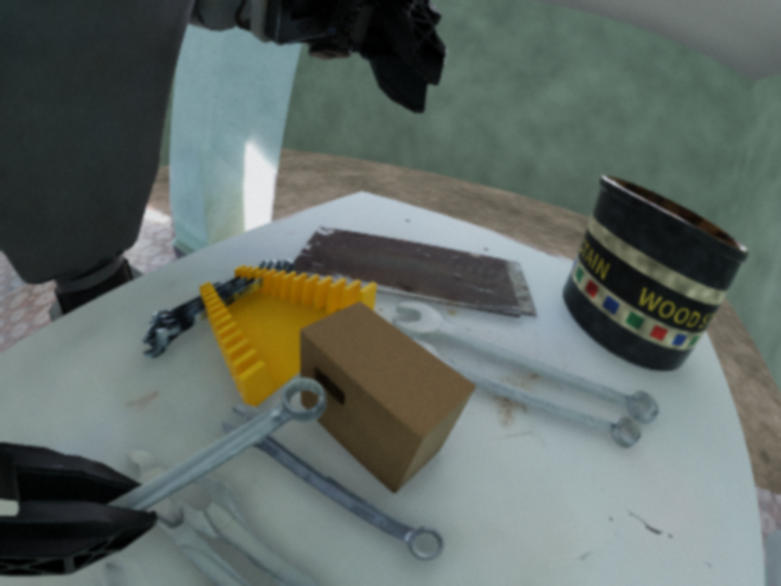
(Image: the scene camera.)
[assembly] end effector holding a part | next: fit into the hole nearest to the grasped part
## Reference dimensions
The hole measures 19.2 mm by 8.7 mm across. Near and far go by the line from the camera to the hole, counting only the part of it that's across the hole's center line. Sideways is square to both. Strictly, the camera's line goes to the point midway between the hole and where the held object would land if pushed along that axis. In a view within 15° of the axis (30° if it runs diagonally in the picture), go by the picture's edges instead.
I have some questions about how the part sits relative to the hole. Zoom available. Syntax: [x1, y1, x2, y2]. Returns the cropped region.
[180, 320, 400, 540]
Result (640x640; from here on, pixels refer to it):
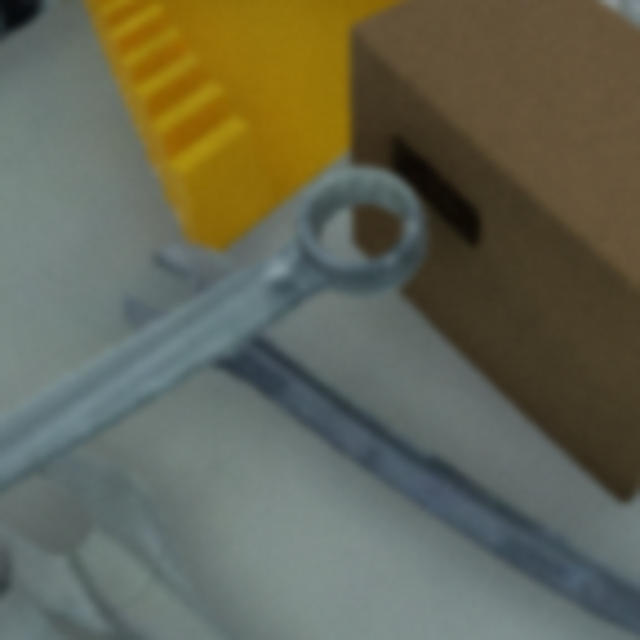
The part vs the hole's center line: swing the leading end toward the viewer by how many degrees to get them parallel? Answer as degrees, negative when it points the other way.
-8
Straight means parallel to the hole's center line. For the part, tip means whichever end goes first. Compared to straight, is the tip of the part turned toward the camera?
Yes
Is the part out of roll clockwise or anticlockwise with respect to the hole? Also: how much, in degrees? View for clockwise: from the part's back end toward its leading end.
1° clockwise
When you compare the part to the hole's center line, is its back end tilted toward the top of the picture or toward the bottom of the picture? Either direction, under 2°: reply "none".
none
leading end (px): (414, 198)
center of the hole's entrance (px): (434, 190)
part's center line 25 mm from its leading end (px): (264, 292)
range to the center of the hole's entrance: 14.2 cm
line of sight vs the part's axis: 74°
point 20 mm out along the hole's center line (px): (318, 259)
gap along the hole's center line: 3.1 mm
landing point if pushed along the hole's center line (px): (430, 187)
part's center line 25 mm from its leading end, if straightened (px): (265, 286)
